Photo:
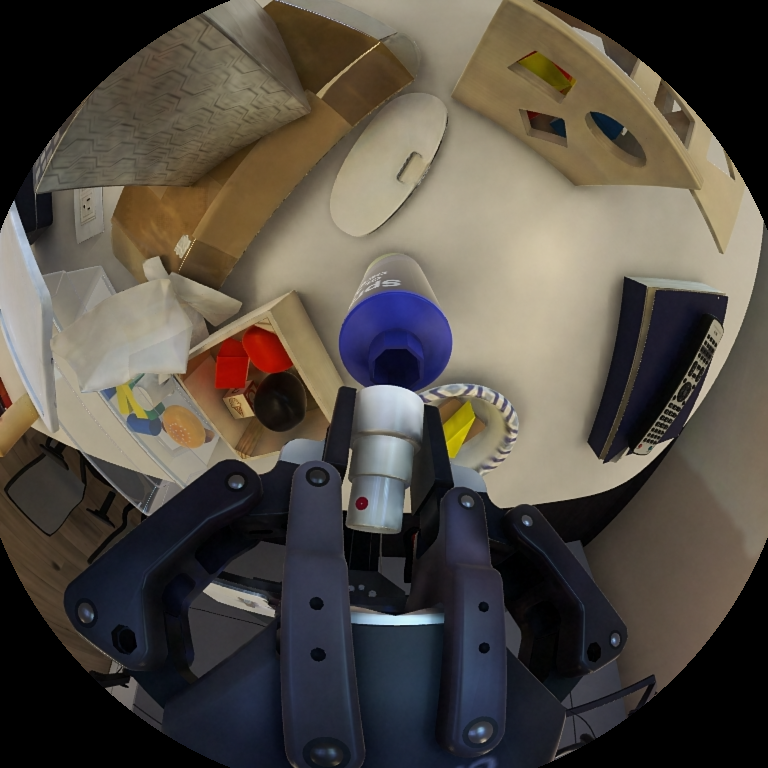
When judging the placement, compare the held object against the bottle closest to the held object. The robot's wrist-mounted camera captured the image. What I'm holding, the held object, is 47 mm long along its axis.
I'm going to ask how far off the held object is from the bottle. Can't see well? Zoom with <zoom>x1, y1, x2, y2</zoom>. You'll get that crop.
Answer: <zoom>260, 290, 570, 600</zoom>
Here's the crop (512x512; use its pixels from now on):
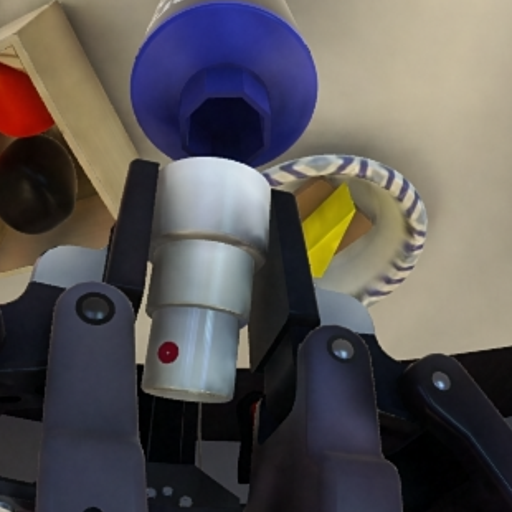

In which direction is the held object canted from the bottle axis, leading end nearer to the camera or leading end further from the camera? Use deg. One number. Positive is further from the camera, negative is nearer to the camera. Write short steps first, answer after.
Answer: If it were straight, the held object would be seen about 37° from end-on
It's seen about 59° from end-on
Its back end leans 59 - 37 = 22° further from the camera, so its leading end points nearer to the camera
=> -22

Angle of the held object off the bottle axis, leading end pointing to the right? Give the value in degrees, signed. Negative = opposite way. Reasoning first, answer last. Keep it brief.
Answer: Leading end at [211, 190]
30 mm back along its center line: [198, 315]
If it were straight, that would be at [209, 288]
The difference has a component of 12.4 px to the left
At about 5.22 px/mm, that's 12.4 / 5.22 = 2.4 mm
Its back end leans asin(2.4 / 30) = 5° that way, so its leading end points to the right
=> 5

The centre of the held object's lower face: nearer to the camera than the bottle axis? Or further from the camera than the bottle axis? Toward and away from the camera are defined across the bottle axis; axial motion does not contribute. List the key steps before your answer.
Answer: Leading end at [211, 190], bottle at [225, 133]
Gap along the axis ≈ 6.7 mm
Pushed straight on, it lands at [212, 173]
Its miss has a component of 40.7 px further from the camera
Scale that way ≈ 3.58 px/mm
Offset = 40.7 / 3.58 = 11.4 mm
=> further

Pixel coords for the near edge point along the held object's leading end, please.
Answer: [209, 155]
